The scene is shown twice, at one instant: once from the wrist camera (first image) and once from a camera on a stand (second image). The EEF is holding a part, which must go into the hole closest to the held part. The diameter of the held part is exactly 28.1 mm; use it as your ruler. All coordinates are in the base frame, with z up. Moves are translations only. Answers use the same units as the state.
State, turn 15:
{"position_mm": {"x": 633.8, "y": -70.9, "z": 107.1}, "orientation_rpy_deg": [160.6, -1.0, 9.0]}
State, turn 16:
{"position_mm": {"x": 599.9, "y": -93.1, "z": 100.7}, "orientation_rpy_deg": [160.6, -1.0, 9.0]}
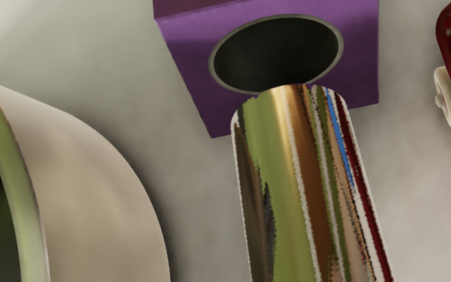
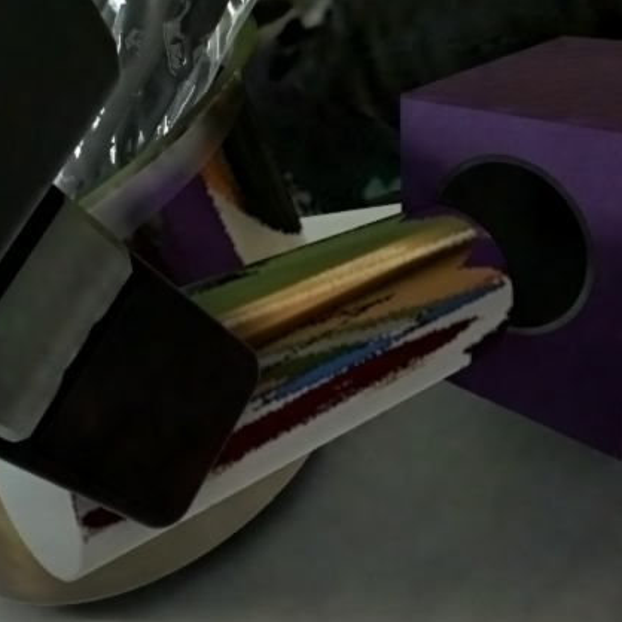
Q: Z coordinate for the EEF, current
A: 100.7
